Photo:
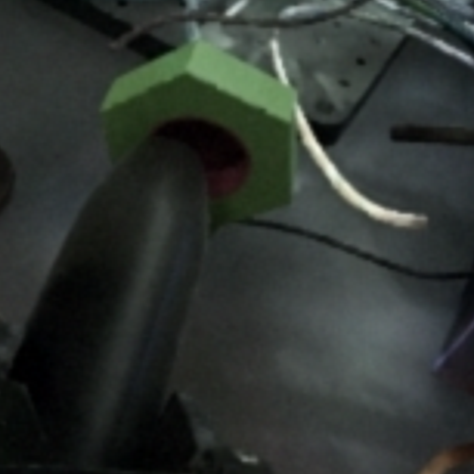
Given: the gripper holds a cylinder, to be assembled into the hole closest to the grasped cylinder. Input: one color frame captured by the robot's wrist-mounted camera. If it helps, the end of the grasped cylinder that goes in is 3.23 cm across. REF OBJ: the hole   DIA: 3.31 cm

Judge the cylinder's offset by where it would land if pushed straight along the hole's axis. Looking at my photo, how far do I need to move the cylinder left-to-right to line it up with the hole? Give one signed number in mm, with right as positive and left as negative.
+8.3 mm
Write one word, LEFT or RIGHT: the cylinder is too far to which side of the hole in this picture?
LEFT
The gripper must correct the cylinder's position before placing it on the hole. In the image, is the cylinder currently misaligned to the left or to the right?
To the left
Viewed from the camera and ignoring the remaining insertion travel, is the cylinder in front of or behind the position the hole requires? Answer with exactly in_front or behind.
behind
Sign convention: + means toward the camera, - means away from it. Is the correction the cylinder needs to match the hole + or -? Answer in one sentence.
The correction is +.
